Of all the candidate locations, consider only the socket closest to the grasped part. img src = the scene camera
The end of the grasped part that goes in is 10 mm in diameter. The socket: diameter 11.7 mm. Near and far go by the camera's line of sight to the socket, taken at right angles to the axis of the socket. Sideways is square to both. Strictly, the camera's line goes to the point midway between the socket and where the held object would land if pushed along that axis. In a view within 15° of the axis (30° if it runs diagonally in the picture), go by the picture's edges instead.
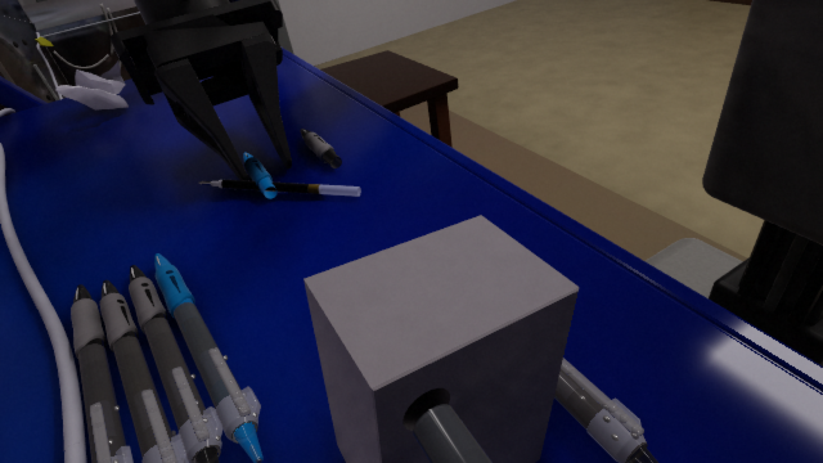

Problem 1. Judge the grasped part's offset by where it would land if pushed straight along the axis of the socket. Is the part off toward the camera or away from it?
away
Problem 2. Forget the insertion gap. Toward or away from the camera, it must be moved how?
Toward the camera
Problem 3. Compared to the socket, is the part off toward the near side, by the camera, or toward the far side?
Toward the far side, 2 mm.
